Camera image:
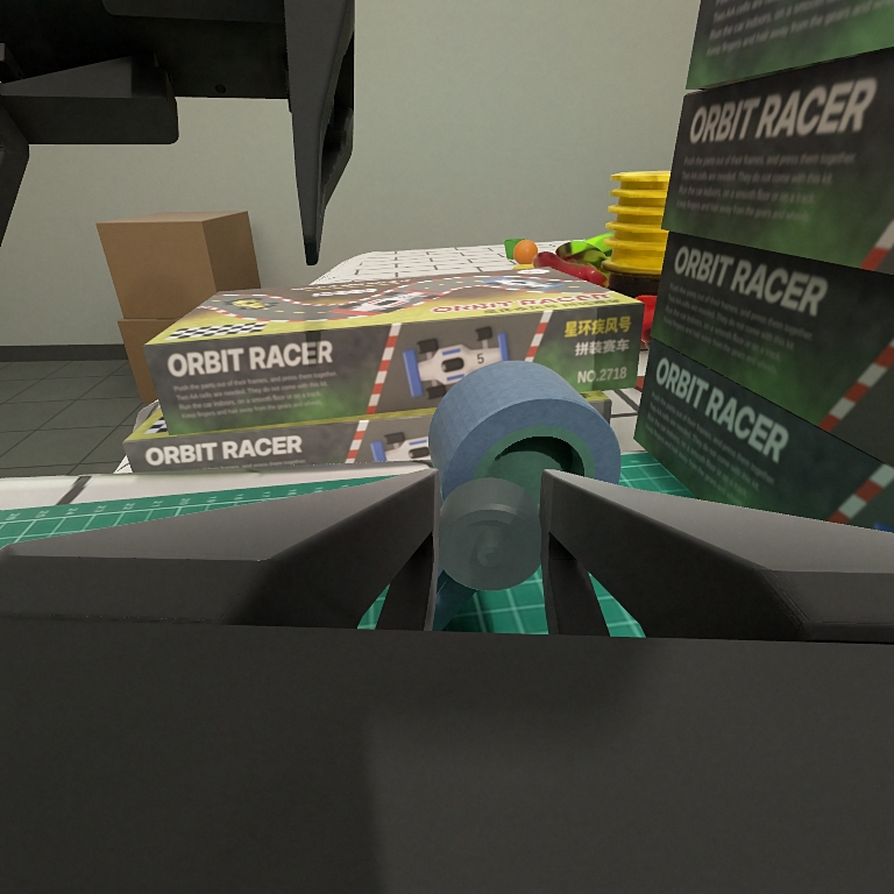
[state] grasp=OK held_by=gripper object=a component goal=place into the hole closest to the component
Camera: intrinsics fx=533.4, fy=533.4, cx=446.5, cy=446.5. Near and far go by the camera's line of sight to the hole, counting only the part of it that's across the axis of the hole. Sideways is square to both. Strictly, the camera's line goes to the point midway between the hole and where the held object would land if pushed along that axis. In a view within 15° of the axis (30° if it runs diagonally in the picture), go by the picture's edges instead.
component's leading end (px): x=489, y=519
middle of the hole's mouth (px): x=534, y=483
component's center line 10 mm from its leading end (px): x=489, y=548
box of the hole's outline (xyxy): [483, 436, 584, 526]
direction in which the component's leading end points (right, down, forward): [0.06, -0.45, 0.89]
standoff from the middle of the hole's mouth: 8.9 mm
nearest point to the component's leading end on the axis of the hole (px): x=546, y=504
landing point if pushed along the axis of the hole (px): x=480, y=496

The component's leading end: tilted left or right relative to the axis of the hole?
right

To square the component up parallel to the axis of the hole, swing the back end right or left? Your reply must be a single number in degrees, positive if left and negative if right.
-11

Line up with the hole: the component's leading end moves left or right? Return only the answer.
right

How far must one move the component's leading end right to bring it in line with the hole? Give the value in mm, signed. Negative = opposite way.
12.2
